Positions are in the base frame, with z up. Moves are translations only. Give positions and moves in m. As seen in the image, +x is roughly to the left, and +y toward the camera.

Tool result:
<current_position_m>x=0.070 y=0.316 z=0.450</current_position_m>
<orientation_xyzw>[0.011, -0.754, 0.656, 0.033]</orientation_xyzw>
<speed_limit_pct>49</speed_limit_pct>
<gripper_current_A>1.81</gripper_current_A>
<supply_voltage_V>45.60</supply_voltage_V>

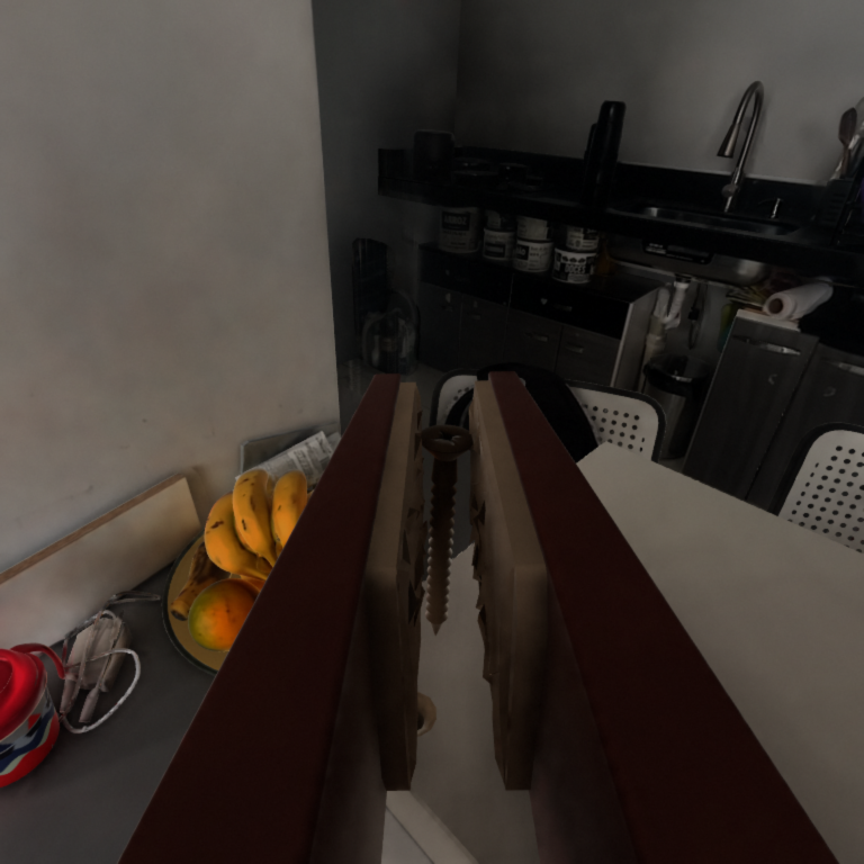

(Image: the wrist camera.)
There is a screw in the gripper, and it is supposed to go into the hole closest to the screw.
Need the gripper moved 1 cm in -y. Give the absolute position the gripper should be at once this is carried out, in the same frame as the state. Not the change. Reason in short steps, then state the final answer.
Now at x=0.070 y=0.316 z=0.450
Move by x=0.000 y=-0.010 z=0.000
x: 0.070 + 0.000 = 0.070
y: 0.316 - 0.010 = 0.306
z: 0.450 + 0.000 = 0.450
So: x=0.070 y=0.306 z=0.450
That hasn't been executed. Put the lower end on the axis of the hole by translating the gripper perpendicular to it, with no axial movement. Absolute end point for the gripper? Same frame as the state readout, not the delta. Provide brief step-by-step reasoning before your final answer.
Now at x=0.070 y=0.316 z=0.450
Move by x=0.003 y=0.004 z=0.000
x: 0.070 + 0.003 = 0.073
y: 0.316 + 0.004 = 0.320
z: 0.450 + 0.000 = 0.450
So: x=0.073 y=0.320 z=0.450
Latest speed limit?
49%
